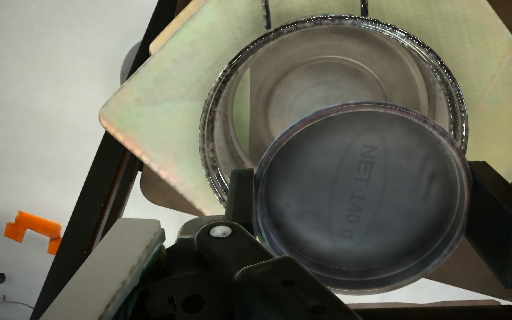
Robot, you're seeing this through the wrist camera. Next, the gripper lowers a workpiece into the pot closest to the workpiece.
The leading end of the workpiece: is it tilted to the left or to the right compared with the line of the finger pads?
Right
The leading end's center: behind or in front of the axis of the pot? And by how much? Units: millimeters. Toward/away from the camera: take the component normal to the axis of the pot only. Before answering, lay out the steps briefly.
Leading end at [356, 193], pot at [330, 148]
Gap along the axis ≈ 33.9 mm
Pushed straight in, it lands at [347, 144]
Its miss has a component of 0.9 px toward the viewer
Scale that way ≈ 2.37 px/mm
Offset = 0.9 / 2.37 = 0.4 mm
Answer: 0.4 mm in front
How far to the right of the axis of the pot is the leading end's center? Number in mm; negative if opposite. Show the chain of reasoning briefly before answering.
Leading end at [356, 193], pot at [330, 148]
Gap along the axis ≈ 33.9 mm
Pushed straight in, it lands at [347, 144]
Its miss has a component of 17.3 px to the right
Scale that way ≈ 2.71 px/mm
Offset = 17.3 / 2.71 = 6.4 mm
Answer: 6.4
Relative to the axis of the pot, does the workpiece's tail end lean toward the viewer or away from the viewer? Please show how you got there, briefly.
If it were straight, the workpiece would be seen about 33° from end-on
It's seen about 29° from end-on
Its tail end leans 33 - 29 = 4° toward the viewer, so its leading end points away from the viewer
Answer: Toward
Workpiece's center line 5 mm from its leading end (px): [358, 201]
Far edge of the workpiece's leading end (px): [368, 269]
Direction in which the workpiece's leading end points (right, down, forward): [0.07, -0.42, 0.91]
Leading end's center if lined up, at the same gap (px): [336, 197]
